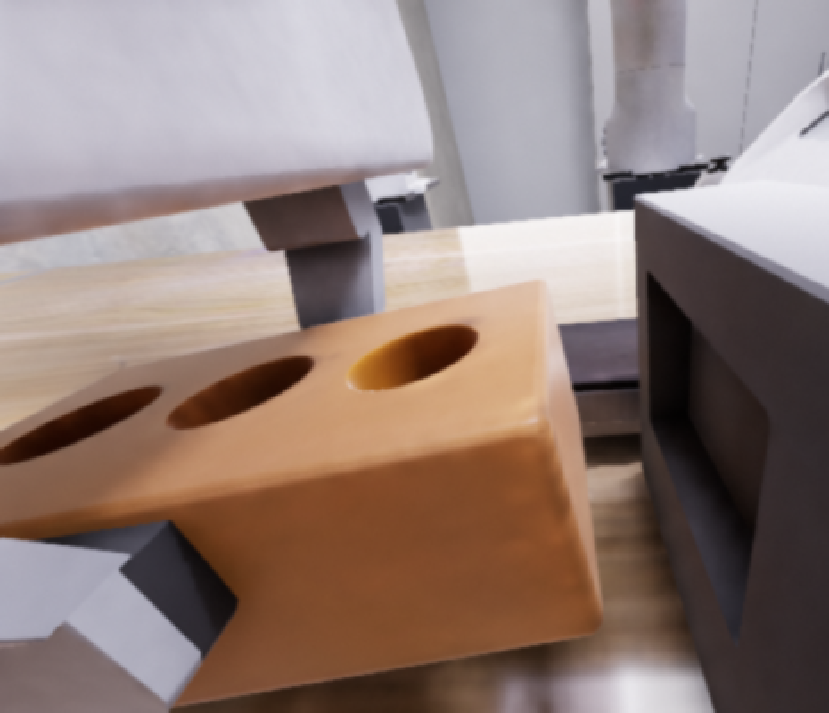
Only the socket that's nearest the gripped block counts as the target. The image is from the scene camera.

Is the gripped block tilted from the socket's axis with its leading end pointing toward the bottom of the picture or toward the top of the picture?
up
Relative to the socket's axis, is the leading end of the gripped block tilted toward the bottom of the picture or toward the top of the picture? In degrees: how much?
up, 5 degrees
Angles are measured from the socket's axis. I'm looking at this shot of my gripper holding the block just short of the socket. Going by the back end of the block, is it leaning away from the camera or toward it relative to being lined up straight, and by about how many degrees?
Away from the camera, 3°
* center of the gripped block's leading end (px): x=570, y=419
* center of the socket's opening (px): x=682, y=419
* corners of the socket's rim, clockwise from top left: x=646, y=268, x=771, y=416, x=736, y=651, x=649, y=420
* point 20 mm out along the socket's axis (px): x=572, y=432
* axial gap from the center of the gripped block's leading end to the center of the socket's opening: 20 mm
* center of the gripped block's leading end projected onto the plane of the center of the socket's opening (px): x=681, y=406
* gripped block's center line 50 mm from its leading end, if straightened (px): x=294, y=450
